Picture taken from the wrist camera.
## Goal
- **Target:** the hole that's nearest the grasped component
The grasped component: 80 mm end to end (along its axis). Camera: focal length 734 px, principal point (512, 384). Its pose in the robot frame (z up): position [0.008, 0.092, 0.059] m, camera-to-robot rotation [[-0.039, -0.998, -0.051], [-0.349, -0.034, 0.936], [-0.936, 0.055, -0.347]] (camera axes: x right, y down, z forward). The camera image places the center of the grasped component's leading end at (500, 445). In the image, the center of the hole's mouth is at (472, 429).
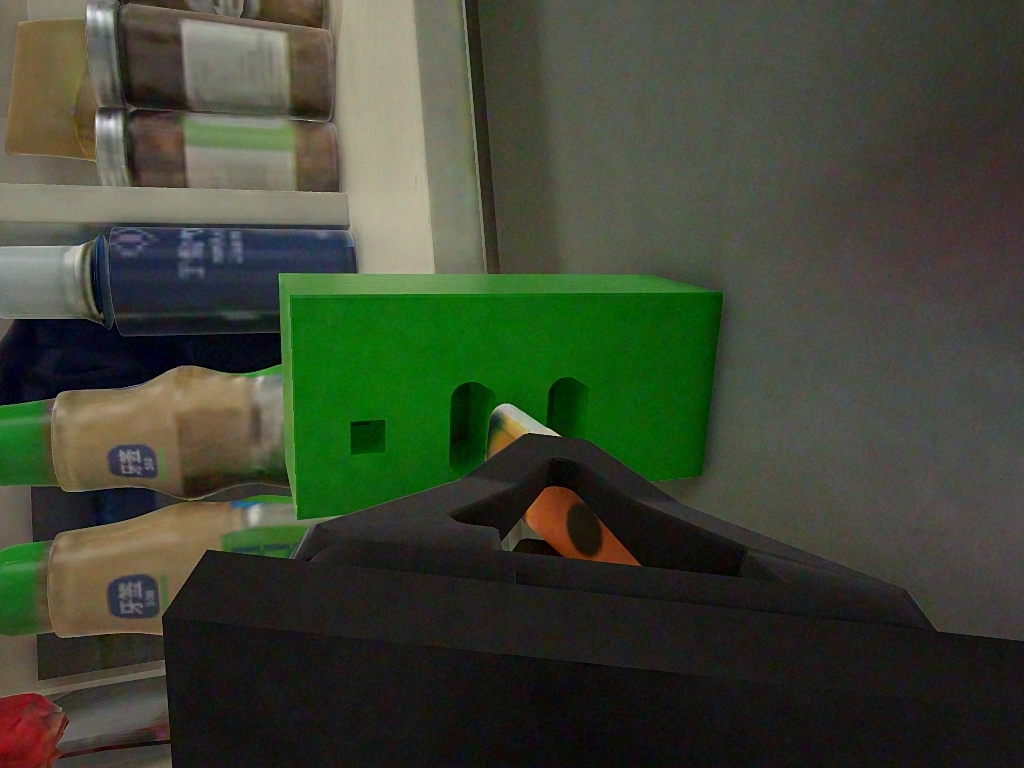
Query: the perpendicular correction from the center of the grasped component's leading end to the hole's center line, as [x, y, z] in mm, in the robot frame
[-0.9, 0.2, 2.2]
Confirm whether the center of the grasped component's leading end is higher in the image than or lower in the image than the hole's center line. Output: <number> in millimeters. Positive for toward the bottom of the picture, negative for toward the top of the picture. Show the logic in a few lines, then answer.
Leading end at (500, 445), hole at (472, 429)
Gap along the axis ≈ 15.2 mm
Pushed straight in, it lands at (480, 425)
Its miss has a component of 3.1 px toward the top of the picture
Scale that way ≈ 3.76 px/mm
Offset = 3.1 / 3.76 = 0.8 mm
Answer: -0.8
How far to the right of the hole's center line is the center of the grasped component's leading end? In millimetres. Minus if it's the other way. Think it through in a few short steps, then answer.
Leading end at (500, 445), hole at (472, 429)
Gap along the axis ≈ 15.2 mm
Pushed straight in, it lands at (480, 425)
Its miss has a component of 8.4 px right
Scale that way ≈ 3.82 px/mm
Offset = 8.4 / 3.82 = 2.2 mm
Answer: 2.2
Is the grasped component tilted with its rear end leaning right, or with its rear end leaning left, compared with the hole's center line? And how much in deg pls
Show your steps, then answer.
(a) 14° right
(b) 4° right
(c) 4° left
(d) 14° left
Leading end at (500, 445)
30 mm back along its center line: (581, 507)
If it were straight, that would be at (552, 496)
The difference has a component of 33.1 px right
At about 4.63 px/mm, that's 33.1 / 4.63 = 7.1 mm
Its rear end leans asin(7.1 / 30) = 14° that way, so its leading end points left
Answer: a
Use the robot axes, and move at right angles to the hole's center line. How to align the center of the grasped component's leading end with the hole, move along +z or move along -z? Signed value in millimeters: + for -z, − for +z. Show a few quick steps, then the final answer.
Move right ≈ -2.2 mm, along [0.04, -0.01, -1.00]
Move toward the bottom of the picture ≈ 0.8 mm, along [-0.97, 0.22, -0.04]
z: -2.2 × -1.0 + 0.8 × -0.04 = 2.2 mm
Answer: -2.2
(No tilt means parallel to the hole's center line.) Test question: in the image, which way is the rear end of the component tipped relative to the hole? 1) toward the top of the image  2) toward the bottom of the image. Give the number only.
2
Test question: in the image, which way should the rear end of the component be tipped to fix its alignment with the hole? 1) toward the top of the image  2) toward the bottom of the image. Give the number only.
1
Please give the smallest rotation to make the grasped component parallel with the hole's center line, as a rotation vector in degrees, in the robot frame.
[-14, 3, 8]
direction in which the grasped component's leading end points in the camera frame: [-0.56, -0.36, 0.75]
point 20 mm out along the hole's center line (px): (498, 457)
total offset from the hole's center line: 2.4 mm
